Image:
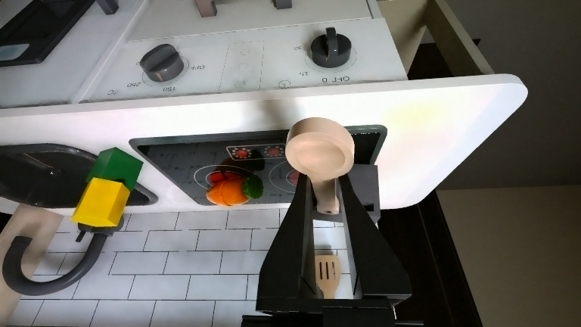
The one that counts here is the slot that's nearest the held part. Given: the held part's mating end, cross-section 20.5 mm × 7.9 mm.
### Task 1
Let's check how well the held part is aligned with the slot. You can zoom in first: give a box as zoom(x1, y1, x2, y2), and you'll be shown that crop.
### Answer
zoom(270, 160, 370, 260)
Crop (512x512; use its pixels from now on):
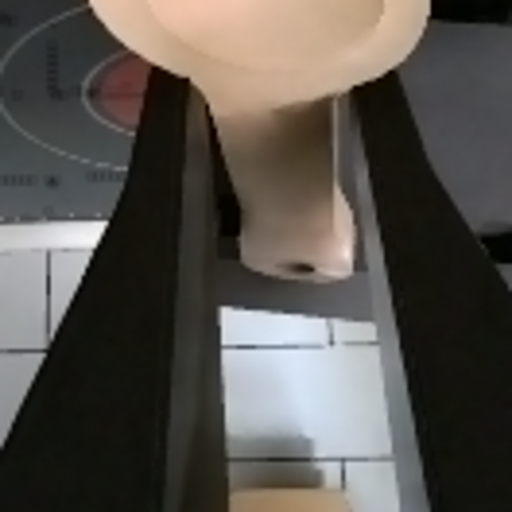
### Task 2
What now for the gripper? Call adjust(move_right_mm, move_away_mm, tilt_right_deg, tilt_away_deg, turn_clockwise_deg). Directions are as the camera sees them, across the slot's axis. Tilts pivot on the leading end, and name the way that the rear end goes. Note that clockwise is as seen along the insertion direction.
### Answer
adjust(-7.0, 11.4, 4, 6, -1)
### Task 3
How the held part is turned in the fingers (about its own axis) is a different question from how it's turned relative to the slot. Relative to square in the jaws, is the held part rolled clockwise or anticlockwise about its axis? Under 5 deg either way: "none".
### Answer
clockwise
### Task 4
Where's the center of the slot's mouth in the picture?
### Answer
(268, 219)
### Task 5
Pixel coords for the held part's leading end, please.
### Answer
(299, 259)
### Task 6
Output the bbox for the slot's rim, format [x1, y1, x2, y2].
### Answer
[214, 194, 321, 245]
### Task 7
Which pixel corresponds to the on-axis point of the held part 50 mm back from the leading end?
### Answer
(290, 181)
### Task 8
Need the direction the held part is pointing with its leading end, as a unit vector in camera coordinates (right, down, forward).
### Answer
[0.18, 0.43, 0.89]
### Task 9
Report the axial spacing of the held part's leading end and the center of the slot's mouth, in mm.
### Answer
10.0 mm
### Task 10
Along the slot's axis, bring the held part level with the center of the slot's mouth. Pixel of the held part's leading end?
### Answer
(297, 276)
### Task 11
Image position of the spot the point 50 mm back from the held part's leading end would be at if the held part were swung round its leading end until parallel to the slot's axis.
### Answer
(314, 154)
